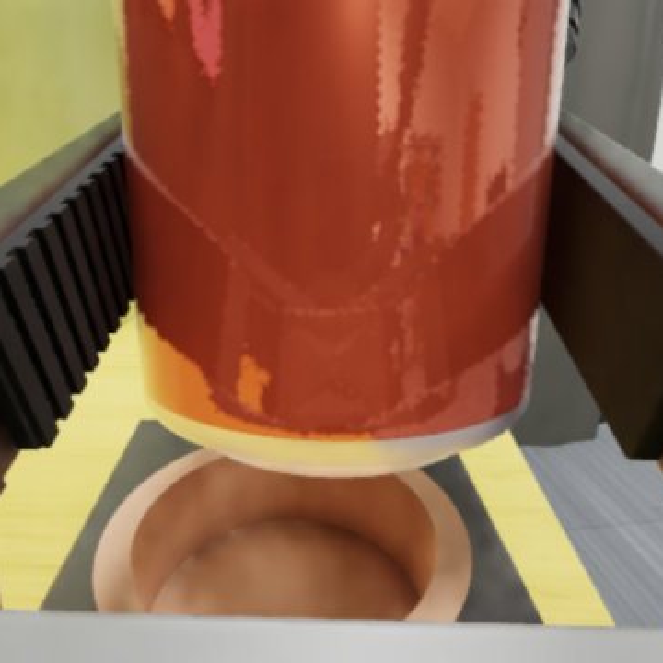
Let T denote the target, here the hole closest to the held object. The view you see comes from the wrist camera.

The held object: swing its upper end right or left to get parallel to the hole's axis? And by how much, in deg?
0 deg
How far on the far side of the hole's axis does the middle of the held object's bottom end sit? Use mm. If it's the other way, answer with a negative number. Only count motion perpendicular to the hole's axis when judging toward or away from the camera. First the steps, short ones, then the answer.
Bottom at (333, 413), hole at (286, 527)
Gap along the axis ≈ 35.4 mm
Pushed straight in, it lands at (331, 567)
Its miss has a component of 40.7 px towards the camera
Scale that way ≈ 3.42 px/mm
Offset = 40.7 / 3.42 = 11.9 mm
=> -11.9
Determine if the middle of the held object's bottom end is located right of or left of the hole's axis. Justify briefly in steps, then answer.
Bottom at (333, 413), hole at (286, 527)
Gap along the axis ≈ 35.4 mm
Pushed straight in, it lands at (331, 567)
Its miss has a component of 44.8 px right
Scale that way ≈ 4.7 px/mm
Offset = 44.8 / 4.7 = 9.5 mm
=> right
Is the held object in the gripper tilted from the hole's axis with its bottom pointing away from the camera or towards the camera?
towards
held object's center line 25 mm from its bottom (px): (335, 273)
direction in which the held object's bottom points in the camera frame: [-0.01, 0.97, 0.23]
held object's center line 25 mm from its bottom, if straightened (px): (336, 277)
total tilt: 7 deg
